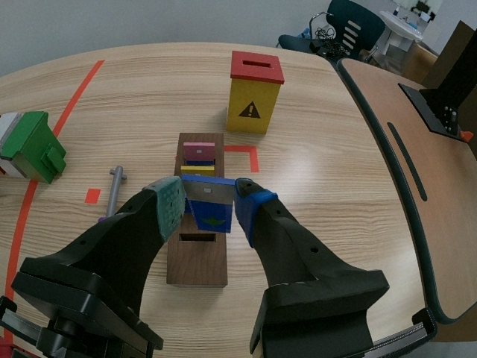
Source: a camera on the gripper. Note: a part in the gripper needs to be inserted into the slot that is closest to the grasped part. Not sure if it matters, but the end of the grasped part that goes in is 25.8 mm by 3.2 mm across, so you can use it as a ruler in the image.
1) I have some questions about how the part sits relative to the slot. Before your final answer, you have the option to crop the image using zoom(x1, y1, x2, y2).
zoom(150, 150, 270, 270)
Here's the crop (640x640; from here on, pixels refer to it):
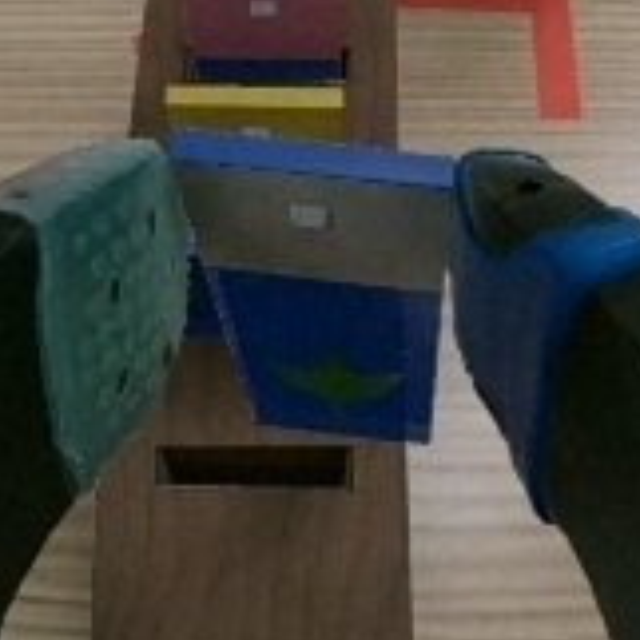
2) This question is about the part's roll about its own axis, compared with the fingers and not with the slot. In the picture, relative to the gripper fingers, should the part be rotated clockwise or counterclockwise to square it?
It should be rotated counterclockwise.
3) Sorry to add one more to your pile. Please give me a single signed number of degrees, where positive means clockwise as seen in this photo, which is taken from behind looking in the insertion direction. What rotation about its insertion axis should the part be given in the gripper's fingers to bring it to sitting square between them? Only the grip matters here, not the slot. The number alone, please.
-6.7
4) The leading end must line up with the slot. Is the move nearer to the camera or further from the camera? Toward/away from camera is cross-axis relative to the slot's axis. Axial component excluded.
nearer
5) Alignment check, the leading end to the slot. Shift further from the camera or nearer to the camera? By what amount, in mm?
nearer, 4.6 mm
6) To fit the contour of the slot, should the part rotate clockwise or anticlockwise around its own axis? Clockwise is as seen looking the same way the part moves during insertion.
anticlockwise
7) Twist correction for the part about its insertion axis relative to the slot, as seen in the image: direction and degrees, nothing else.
counterclockwise 8.0°
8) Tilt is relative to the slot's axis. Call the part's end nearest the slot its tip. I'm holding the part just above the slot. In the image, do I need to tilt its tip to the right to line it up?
No
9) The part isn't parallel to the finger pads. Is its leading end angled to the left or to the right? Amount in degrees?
left, 1.0°
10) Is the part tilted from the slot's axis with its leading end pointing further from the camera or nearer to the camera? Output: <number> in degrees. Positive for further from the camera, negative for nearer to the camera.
-0.8
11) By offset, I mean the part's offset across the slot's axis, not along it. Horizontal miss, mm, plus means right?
14.0 mm
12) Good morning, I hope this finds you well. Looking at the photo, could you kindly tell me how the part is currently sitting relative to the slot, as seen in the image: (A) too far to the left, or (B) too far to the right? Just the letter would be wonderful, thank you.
B
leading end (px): [344, 426]
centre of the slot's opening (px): [251, 468]
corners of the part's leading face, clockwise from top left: [259, 405], [432, 425], [430, 446], [255, 425]
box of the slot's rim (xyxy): [153, 445, 350, 490]
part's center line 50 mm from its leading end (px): [325, 280]
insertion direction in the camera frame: [-0.12, 0.51, 0.85]
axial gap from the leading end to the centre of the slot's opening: 3.3 mm
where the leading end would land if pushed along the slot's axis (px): [343, 432]
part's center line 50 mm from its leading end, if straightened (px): [351, 285]
